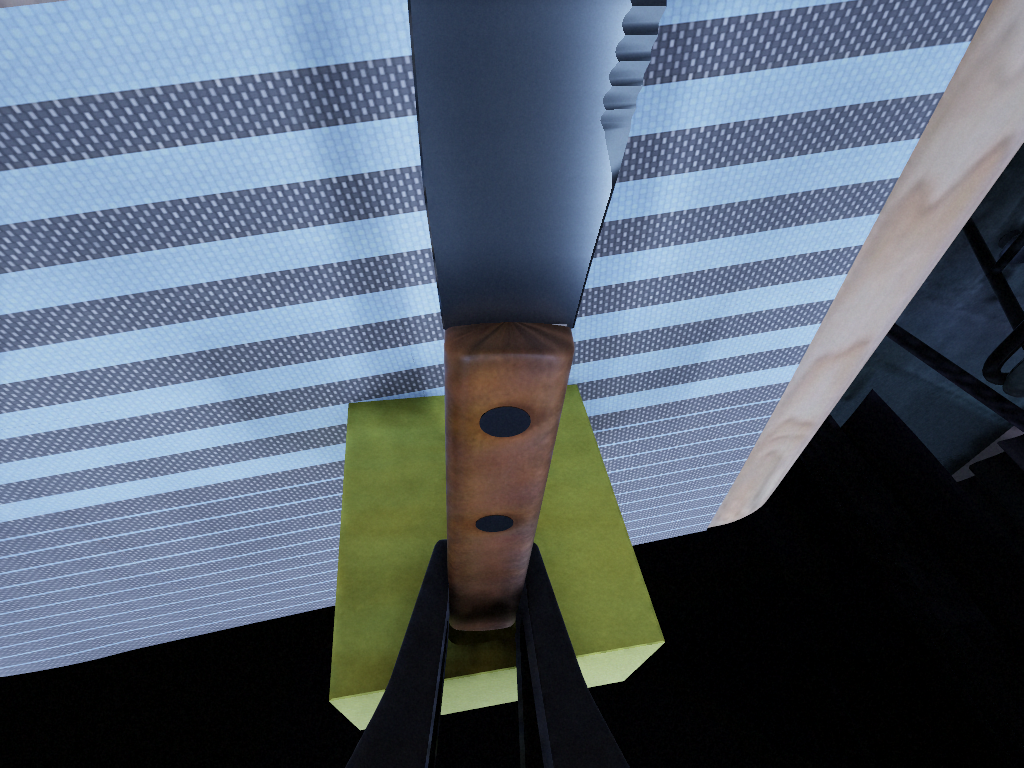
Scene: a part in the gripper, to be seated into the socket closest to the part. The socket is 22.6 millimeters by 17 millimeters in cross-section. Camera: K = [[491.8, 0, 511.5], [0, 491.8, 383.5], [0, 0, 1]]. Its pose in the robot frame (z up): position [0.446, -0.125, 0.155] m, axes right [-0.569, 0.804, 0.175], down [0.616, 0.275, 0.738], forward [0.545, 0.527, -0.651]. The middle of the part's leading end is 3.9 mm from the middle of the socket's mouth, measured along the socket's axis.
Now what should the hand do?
Turn the part 5.9° anticlockwise, as seen from its tail end. Then push it straight in.

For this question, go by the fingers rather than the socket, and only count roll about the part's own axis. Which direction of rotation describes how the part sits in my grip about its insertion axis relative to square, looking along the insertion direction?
Counterclockwise

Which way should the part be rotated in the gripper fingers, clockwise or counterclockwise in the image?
Clockwise

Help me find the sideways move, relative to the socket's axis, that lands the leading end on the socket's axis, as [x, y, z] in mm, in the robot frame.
[-1.0, 1.6, -1.6]

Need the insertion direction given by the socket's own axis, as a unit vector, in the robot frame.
[0.86, 0.52, 0.00]

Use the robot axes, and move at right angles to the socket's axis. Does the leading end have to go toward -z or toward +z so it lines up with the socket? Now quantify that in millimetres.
-z, 1.6 mm

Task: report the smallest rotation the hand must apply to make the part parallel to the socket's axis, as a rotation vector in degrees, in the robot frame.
[1, -1, 0]

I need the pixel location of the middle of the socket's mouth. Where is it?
(487, 606)

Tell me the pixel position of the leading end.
(481, 609)

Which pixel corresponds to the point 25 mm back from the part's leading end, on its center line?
(484, 573)

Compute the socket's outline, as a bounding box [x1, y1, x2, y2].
[441, 569, 535, 648]

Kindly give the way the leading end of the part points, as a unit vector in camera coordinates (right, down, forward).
[-0.07, 0.65, 0.75]

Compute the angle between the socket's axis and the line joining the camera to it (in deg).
17.8°

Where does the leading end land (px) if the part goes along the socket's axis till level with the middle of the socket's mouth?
(480, 613)

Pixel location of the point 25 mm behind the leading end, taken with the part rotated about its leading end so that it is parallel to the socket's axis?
(483, 571)
